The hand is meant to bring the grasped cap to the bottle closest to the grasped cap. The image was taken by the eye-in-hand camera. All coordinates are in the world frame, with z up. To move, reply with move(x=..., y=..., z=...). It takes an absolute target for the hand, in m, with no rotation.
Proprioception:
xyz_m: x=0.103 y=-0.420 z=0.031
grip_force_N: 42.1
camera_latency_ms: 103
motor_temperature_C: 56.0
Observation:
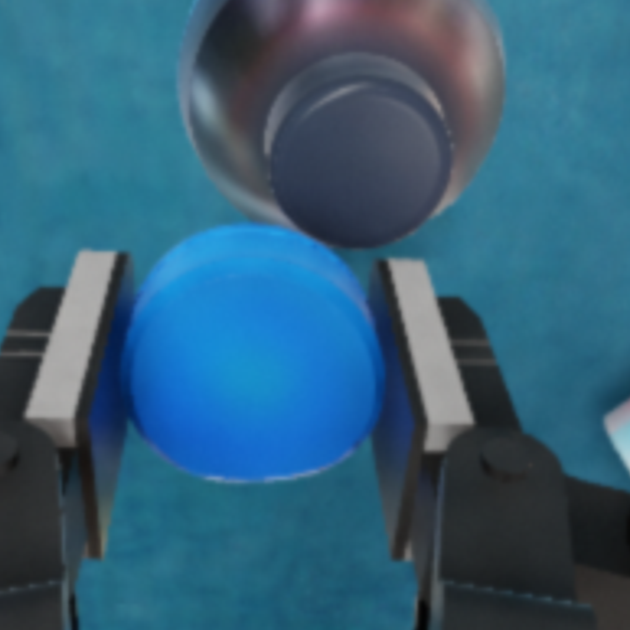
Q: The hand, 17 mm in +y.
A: move(x=0.103, y=-0.403, z=0.031)
